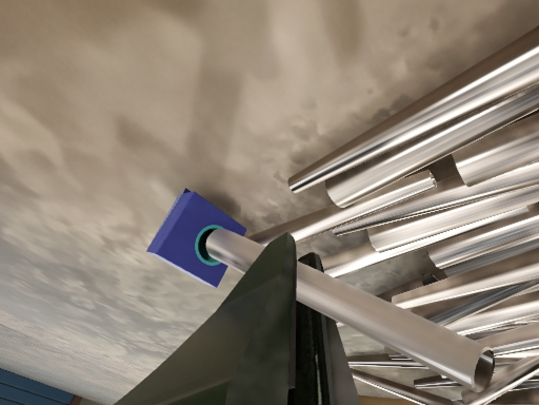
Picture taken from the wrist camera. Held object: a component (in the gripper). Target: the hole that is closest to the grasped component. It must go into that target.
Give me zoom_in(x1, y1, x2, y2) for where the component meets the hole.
zoom_in(180, 190, 290, 300)
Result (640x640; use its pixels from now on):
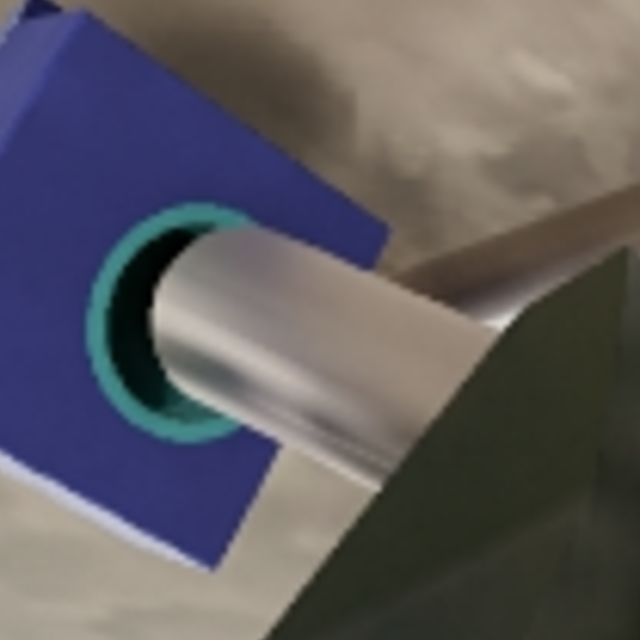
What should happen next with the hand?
Tilt the component's rear end 8° up in the image and 4° away from the camera, pivoting on its leading end. Move the component 1 mm down in the image and 3 mm toward the camera. Then push it straight in.
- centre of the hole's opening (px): [198, 322]
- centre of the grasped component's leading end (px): [238, 314]
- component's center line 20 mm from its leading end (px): [311, 349]
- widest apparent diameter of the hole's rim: 200 px
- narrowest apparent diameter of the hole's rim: 178 px
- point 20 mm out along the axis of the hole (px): [285, 331]
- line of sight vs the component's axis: 25°
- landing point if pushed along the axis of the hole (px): [227, 313]
